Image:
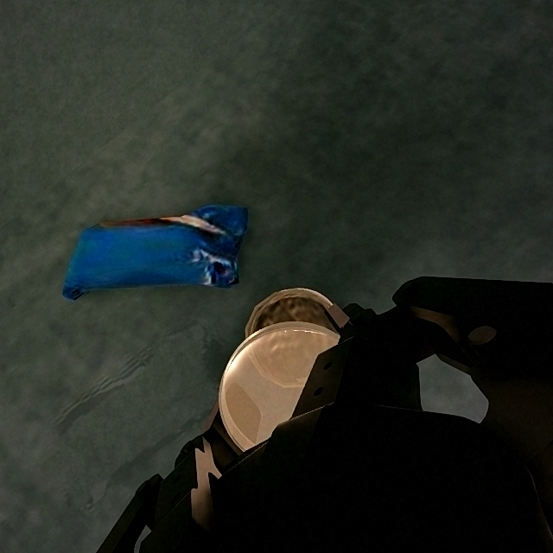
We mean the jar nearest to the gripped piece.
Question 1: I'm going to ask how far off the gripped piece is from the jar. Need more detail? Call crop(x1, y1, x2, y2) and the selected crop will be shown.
crop(180, 240, 490, 550)
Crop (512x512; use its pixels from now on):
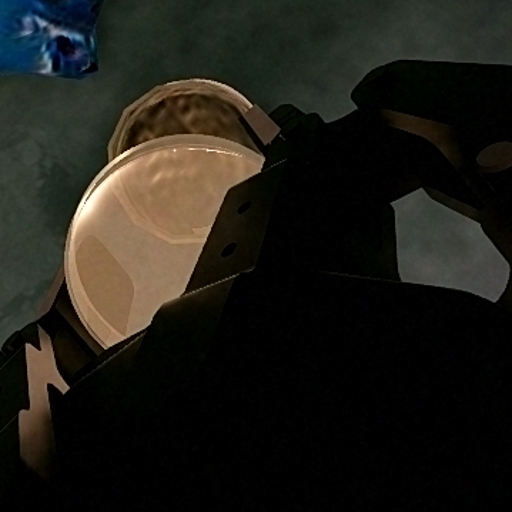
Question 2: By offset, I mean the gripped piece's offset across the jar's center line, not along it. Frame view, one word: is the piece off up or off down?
down
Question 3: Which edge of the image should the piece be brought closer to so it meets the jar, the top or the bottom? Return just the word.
top
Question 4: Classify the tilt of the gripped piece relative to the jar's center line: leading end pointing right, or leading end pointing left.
Left
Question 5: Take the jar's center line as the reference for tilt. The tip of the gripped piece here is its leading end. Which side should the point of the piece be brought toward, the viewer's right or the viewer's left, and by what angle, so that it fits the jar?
The viewer's right, 8.8°
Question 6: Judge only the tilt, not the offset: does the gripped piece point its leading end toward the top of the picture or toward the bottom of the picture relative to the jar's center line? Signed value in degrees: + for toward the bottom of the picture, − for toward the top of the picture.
-11.3
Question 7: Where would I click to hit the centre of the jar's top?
[184, 162]
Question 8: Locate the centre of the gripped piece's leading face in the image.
[189, 250]
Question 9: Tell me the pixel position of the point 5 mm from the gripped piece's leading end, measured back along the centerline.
[190, 261]
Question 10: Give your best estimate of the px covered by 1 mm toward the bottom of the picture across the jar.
3.1
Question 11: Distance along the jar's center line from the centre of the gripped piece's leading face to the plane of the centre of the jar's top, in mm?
Unclear when looking along the axis: roughly 23 to 40 mm. A side view would help.
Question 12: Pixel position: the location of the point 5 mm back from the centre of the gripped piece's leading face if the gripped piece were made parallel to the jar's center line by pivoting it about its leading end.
[187, 257]
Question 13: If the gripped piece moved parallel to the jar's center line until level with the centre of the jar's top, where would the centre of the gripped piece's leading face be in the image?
[204, 214]
